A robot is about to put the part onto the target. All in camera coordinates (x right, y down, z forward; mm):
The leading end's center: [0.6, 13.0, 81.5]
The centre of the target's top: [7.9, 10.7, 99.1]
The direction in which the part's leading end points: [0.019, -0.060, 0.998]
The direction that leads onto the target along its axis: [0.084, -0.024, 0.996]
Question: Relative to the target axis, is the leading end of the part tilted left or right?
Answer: Left

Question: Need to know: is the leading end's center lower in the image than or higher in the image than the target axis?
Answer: Lower

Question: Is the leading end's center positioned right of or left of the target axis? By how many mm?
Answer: 6 mm left

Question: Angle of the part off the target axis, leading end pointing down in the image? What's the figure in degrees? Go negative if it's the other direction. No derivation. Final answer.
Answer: -2
